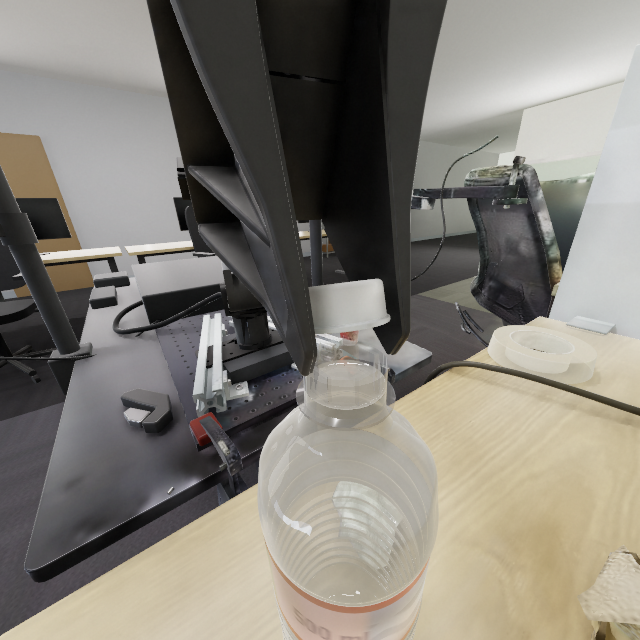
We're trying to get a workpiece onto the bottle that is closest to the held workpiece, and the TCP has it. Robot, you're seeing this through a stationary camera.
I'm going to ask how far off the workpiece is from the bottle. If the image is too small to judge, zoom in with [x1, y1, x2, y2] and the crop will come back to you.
[280, 280, 430, 430]
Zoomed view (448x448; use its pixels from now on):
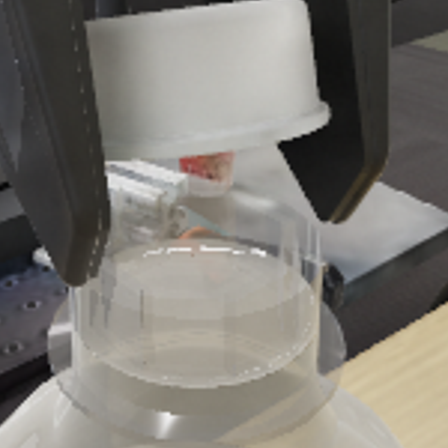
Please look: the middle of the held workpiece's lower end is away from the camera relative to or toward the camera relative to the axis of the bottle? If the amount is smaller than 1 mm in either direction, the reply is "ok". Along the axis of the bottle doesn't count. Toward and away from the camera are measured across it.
away
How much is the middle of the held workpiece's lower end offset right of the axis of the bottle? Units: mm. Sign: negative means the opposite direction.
-0.8
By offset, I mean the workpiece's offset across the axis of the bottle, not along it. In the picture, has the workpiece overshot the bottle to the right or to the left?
It has overshot to the left.
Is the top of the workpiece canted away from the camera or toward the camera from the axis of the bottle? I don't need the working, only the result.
away
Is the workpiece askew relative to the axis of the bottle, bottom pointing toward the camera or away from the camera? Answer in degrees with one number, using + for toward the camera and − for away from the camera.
15
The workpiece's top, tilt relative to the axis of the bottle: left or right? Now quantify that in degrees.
left, 6°
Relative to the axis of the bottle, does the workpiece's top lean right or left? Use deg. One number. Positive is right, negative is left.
-6
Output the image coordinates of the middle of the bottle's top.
(193, 238)
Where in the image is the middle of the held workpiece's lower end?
(184, 131)
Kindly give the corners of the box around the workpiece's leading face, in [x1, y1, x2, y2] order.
[45, 108, 330, 162]
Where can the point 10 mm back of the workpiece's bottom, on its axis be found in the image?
(173, 34)
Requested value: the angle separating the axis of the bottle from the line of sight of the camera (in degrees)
59°
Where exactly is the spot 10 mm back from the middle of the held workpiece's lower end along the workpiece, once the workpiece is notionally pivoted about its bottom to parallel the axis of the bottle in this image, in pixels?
(184, 37)
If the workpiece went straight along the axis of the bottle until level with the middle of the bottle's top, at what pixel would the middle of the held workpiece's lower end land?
(185, 208)
